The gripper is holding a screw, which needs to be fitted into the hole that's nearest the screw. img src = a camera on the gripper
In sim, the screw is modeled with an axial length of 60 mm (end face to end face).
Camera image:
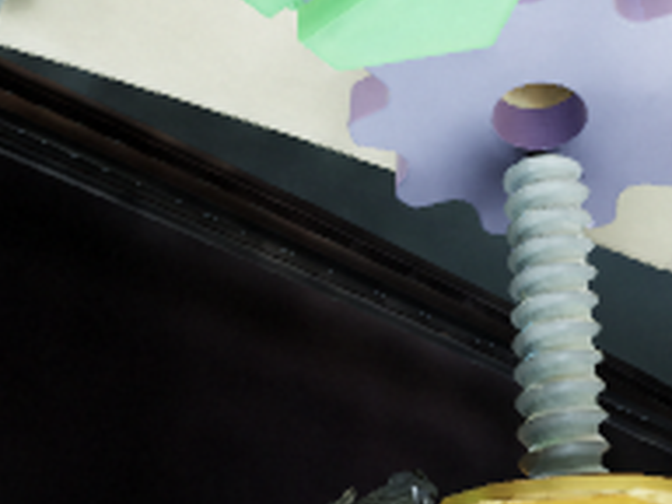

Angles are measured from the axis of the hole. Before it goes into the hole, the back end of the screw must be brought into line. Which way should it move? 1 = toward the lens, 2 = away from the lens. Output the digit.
1
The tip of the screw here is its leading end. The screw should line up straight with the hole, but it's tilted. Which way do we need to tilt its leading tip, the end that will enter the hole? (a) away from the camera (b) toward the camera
a
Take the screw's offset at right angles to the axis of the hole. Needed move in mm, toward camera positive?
4.4 mm
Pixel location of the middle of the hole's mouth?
[539, 117]
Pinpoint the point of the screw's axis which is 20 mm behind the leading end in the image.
[551, 303]
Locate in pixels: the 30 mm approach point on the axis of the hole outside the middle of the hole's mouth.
[553, 289]
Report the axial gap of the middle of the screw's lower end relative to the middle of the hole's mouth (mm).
6.2
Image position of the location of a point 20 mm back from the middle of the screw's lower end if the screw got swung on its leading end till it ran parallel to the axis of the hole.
[551, 285]
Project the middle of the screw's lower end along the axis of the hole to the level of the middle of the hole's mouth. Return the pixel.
[539, 139]
